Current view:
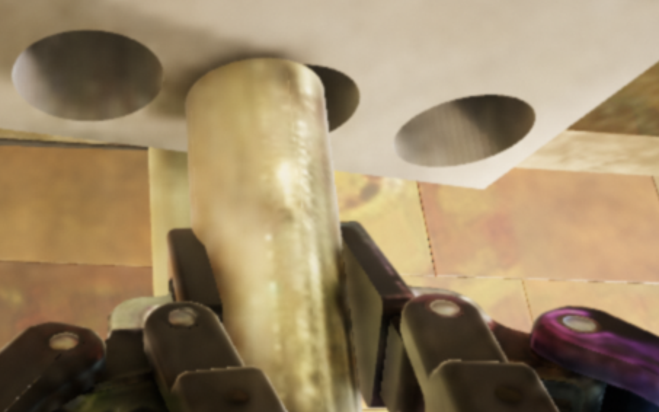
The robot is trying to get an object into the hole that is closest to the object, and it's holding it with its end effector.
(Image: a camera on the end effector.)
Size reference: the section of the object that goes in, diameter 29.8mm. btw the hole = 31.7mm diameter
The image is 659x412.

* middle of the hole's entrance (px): x=287, y=108
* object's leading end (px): x=253, y=97
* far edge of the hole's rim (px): x=289, y=144
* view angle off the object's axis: 57.2°
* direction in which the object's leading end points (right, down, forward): [-0.02, -0.93, 0.37]
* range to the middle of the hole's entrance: 19.1 cm
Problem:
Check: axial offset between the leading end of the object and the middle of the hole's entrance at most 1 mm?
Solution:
yes
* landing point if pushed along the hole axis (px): x=253, y=94
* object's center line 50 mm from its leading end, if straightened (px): x=273, y=313
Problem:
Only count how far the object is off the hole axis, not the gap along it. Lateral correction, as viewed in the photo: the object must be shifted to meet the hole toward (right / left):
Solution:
Right
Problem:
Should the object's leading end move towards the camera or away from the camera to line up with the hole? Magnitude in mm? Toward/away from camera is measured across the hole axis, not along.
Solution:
away, 7.2 mm
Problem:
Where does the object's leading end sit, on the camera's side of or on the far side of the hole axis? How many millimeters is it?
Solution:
camera's side, 7.2 mm
